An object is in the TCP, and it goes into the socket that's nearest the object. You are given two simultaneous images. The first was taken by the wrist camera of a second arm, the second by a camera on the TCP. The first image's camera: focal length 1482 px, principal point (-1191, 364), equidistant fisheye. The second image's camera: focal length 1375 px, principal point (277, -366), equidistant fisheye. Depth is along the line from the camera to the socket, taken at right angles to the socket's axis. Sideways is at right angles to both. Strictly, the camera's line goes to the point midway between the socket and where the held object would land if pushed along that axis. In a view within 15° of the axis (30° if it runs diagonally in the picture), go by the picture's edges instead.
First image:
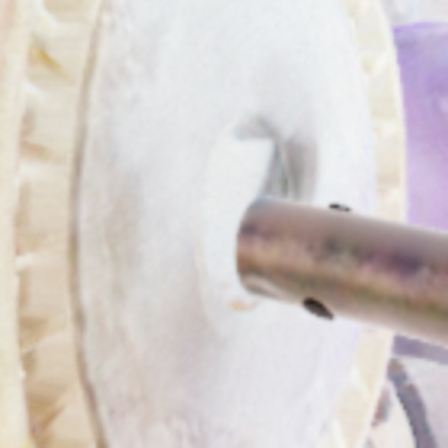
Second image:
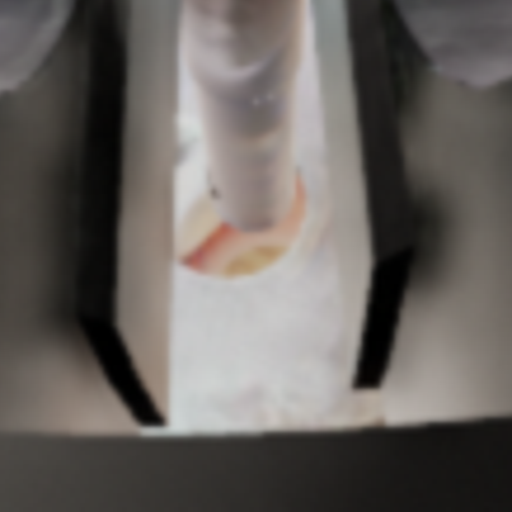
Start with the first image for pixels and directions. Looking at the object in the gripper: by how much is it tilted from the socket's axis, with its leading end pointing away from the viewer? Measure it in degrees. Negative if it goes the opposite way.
3
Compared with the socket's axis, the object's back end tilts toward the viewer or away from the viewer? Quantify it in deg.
Toward, 3°
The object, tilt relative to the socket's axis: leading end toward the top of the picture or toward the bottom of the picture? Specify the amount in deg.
Up, 4°
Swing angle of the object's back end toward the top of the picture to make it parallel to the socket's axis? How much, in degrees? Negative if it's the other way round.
4
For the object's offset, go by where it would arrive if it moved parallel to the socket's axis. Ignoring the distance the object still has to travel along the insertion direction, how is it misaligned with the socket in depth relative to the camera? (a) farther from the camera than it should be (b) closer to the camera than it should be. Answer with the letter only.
b
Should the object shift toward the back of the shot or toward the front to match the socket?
Toward the back
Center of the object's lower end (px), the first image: (258, 245)
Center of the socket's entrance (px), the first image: (249, 215)
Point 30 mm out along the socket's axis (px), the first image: (415, 235)
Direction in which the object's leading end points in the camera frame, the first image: [-0.02, -0.21, 0.98]
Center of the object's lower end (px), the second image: (253, 194)
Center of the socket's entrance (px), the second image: (228, 202)
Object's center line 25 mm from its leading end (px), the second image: (250, 151)
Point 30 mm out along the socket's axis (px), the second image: (206, 151)
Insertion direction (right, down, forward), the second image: [0.08, 0.63, 0.77]
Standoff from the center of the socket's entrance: 3 mm
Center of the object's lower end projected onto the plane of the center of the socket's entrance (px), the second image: (255, 200)
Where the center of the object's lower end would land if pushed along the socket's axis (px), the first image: (239, 243)
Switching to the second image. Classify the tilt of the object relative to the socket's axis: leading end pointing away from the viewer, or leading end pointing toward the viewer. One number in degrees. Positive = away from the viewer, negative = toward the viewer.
2
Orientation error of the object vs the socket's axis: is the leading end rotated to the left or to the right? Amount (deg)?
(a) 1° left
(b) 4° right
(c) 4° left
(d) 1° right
c
